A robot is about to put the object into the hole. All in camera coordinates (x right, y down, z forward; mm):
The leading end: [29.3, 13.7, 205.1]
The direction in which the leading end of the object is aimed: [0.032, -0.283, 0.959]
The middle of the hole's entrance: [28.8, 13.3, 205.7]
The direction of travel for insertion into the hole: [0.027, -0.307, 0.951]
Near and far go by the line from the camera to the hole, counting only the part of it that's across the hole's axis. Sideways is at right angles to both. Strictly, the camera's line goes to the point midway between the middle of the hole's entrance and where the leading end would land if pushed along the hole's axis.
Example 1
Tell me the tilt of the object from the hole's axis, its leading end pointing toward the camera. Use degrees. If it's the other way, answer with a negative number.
-1.5

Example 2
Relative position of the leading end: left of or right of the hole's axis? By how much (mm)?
0.4 mm right

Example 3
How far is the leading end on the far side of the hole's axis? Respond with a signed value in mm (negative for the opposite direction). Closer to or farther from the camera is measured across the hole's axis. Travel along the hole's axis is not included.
0.3
